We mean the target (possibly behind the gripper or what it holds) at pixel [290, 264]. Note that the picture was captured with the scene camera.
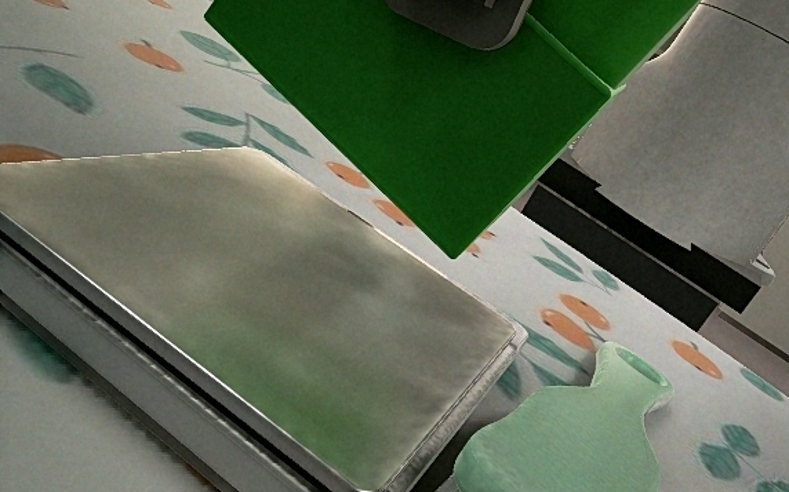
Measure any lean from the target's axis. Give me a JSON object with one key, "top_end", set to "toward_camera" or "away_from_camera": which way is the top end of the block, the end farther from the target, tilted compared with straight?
{"top_end": "toward_camera"}
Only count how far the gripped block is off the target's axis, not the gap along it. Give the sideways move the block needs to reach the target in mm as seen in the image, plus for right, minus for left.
-4.5 mm
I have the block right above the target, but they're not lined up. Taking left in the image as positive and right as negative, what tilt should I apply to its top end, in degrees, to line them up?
12°
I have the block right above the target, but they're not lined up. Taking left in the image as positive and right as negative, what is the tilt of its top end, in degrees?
-12°
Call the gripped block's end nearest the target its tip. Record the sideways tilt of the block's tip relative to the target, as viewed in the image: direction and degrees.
Left, 12°
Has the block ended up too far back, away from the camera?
No
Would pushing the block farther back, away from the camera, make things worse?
No
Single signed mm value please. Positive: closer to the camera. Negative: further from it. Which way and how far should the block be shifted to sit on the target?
-1.5
